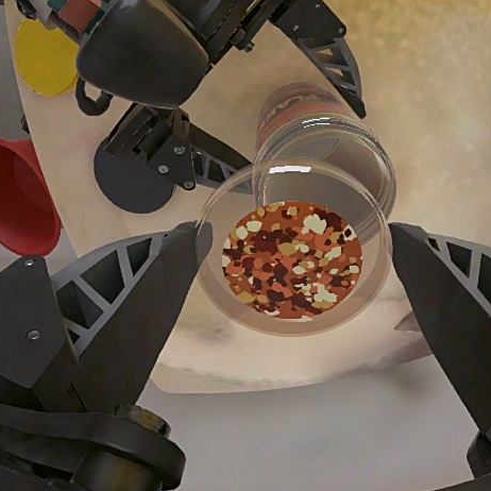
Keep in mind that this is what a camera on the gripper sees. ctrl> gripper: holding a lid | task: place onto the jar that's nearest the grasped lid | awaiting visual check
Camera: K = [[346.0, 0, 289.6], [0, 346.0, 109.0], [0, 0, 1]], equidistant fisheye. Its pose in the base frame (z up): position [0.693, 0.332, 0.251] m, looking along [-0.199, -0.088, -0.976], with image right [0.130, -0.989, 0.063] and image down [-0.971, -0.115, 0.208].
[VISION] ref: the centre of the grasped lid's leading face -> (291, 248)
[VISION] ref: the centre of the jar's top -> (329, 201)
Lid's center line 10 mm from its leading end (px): (292, 262)
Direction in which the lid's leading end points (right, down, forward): [0.00, -0.09, 1.00]
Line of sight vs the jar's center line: 29°
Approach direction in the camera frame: [-0.06, -0.21, 0.98]
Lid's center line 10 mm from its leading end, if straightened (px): (294, 265)
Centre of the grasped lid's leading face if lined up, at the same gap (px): (341, 233)
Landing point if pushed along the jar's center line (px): (287, 213)

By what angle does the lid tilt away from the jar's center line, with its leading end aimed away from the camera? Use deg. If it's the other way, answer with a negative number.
7

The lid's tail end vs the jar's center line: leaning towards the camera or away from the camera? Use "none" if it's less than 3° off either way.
Towards

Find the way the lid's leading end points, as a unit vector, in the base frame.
[-0.11, -0.07, -0.99]

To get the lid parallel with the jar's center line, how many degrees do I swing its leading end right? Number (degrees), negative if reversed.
-2

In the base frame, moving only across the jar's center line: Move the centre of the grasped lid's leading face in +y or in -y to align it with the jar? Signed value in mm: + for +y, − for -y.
-16.2

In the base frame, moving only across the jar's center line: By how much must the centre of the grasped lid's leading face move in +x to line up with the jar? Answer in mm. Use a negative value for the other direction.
7.0

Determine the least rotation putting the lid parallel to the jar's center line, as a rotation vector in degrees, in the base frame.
[4, -6, 0]

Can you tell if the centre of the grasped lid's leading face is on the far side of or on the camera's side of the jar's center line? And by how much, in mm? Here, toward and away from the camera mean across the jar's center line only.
0.9 mm to the far side

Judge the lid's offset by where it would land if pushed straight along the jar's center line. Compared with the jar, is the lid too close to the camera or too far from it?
Too far
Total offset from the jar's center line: 17.6 mm
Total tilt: 8°
